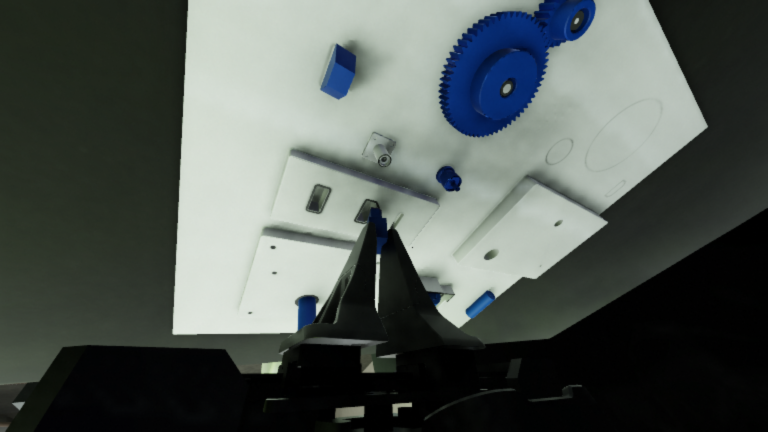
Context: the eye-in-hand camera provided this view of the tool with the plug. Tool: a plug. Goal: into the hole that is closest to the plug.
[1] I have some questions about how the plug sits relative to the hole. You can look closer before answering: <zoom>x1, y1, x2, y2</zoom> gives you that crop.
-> <zoom>330, 160, 430, 260</zoom>
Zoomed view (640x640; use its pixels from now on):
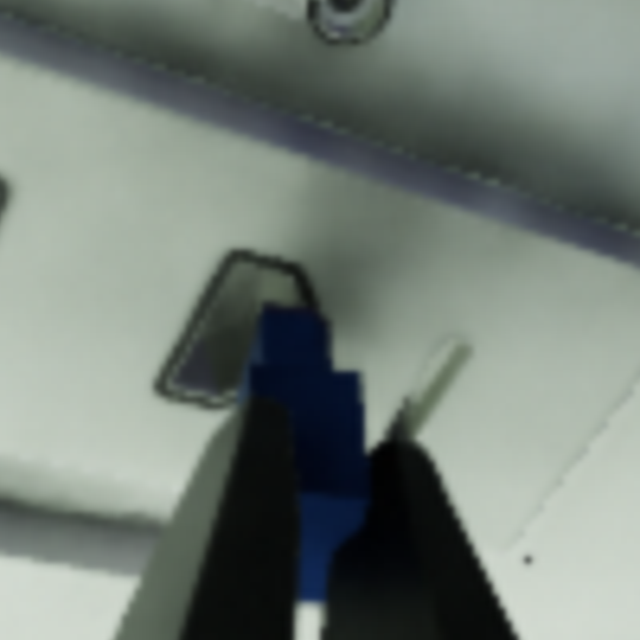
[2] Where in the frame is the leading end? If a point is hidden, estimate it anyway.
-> (283, 352)
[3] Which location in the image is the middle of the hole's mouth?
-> (241, 335)
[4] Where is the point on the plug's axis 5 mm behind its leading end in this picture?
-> (284, 387)
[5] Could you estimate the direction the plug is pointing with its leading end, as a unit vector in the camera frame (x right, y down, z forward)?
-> [-0.05, -0.78, 0.62]
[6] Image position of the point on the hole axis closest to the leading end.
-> (248, 359)
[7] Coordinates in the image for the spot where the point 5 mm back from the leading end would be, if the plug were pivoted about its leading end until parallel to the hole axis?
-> (293, 381)
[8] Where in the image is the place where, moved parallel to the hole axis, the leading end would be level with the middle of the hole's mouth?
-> (275, 328)
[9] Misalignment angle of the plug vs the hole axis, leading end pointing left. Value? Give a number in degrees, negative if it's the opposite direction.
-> -13
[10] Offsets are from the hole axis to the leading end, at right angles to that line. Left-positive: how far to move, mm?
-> 4 mm
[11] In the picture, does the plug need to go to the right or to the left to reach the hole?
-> It needs to go to the left.
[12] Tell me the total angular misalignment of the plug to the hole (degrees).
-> 15
